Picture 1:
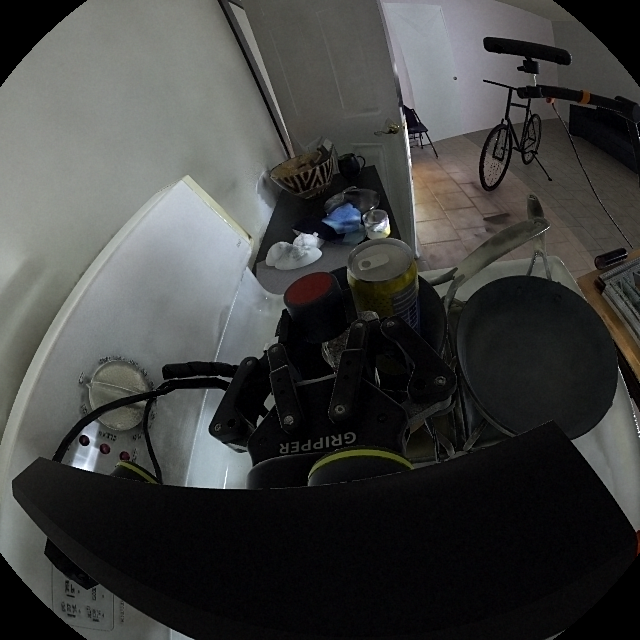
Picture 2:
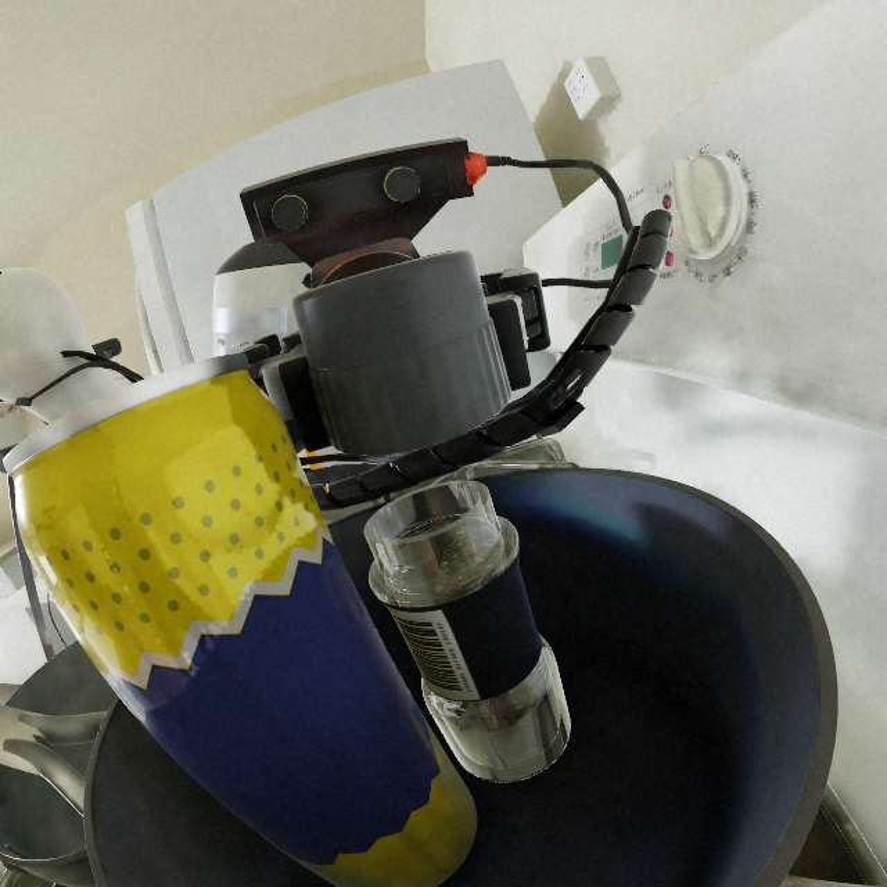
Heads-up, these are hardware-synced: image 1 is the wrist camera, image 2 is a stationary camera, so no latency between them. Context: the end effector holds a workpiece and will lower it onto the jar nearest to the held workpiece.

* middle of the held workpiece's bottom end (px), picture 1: (325, 322)
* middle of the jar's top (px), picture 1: (340, 338)
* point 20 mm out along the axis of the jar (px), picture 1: (334, 323)
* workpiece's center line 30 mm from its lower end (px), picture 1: (310, 291)
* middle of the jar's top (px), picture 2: (425, 508)
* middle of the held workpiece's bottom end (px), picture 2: (418, 410)
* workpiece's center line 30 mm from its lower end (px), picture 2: (384, 285)
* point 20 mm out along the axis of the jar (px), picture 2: (399, 434)
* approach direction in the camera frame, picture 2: [0.30, 0.92, 0.25]
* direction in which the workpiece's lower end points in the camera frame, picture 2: [0.23, 0.88, 0.40]
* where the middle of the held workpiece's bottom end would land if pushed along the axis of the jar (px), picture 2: (448, 501)
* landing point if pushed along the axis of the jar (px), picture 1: (333, 339)

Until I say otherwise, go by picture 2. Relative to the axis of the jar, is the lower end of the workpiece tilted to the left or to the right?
left

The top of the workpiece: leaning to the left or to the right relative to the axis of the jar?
right

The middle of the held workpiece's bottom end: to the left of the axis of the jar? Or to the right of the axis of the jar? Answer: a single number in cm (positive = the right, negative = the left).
+0.62

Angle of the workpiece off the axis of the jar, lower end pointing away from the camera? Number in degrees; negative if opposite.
+10

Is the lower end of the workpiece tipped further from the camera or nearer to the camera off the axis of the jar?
further
